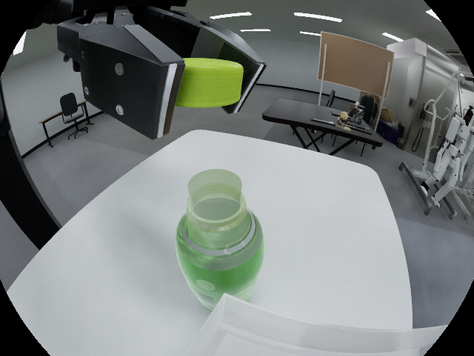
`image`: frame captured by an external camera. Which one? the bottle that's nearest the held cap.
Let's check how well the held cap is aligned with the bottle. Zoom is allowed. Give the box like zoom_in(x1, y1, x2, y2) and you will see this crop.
zoom_in(130, 20, 360, 250)
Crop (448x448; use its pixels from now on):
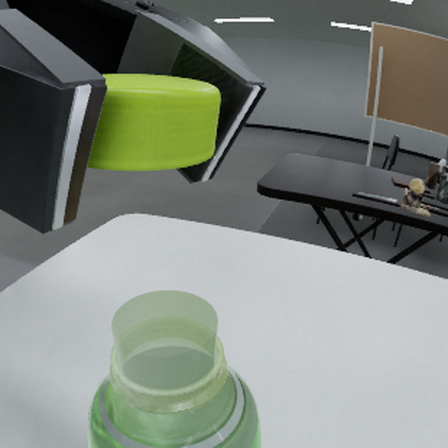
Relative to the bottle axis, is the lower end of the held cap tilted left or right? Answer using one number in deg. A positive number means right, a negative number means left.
-5
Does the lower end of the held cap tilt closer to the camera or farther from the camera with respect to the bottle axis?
Farther
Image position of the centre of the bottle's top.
(164, 319)
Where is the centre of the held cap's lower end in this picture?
(133, 143)
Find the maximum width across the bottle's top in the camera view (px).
107 px
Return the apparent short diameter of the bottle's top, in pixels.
66 px
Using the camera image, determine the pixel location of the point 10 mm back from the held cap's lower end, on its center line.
(136, 92)
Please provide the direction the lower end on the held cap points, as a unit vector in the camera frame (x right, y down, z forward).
[-0.13, 0.73, 0.67]
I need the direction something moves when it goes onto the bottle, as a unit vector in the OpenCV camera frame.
[-0.02, 0.81, 0.59]
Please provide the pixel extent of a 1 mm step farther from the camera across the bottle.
2.6
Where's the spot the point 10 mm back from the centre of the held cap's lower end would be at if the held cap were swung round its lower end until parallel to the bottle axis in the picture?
(131, 91)
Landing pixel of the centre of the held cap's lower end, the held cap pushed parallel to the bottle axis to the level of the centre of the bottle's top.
(147, 318)
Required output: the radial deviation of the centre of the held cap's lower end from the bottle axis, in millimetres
4.1 mm
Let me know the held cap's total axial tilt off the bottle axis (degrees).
9 degrees
